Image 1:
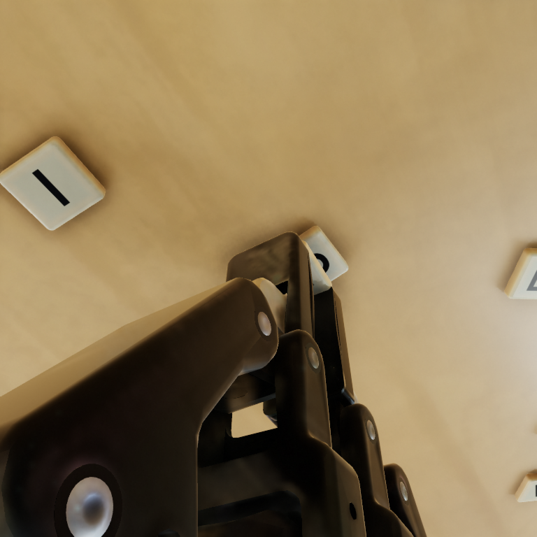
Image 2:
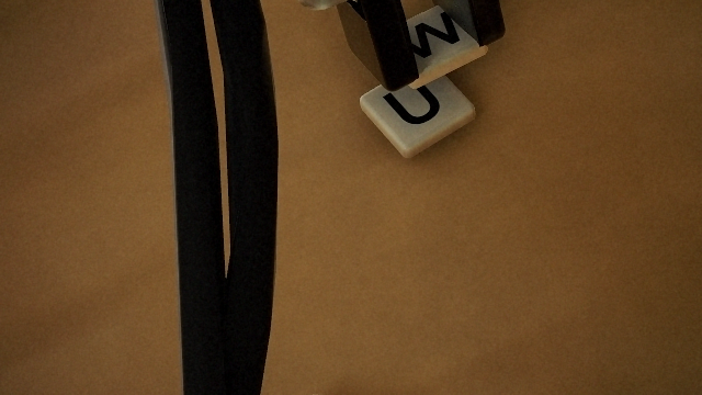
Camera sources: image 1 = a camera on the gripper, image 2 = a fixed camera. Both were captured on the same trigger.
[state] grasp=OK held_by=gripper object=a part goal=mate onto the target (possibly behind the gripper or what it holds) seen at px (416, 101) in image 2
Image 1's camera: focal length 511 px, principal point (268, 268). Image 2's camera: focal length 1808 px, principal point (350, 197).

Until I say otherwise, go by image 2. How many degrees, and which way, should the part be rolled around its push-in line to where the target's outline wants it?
6° counterclockwise.

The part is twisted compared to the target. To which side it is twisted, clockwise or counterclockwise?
Clockwise

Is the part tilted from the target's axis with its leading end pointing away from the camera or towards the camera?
towards

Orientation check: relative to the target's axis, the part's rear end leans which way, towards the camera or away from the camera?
away

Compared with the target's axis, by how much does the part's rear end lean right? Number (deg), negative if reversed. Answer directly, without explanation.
-6

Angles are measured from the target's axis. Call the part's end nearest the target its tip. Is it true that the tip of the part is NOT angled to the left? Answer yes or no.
yes

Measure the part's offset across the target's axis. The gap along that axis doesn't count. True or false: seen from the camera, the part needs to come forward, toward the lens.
True
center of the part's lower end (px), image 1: (289, 272)
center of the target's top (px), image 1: (309, 267)
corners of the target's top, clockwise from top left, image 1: (266, 264), (319, 229), (351, 270), (300, 302)
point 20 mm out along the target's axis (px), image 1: (325, 308)
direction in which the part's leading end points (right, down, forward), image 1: [0.06, -0.67, 0.74]
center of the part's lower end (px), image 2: (432, 52)
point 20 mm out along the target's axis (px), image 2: (407, 42)
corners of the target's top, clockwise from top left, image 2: (356, 96), (427, 53), (477, 107), (404, 151)
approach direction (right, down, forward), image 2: [0.12, 0.57, 0.81]
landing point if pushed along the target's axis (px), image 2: (435, 73)
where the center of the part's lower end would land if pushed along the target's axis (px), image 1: (285, 258)

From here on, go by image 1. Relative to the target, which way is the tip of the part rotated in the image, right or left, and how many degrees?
Right, 14 degrees

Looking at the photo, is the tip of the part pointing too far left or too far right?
It's pointing too far right.
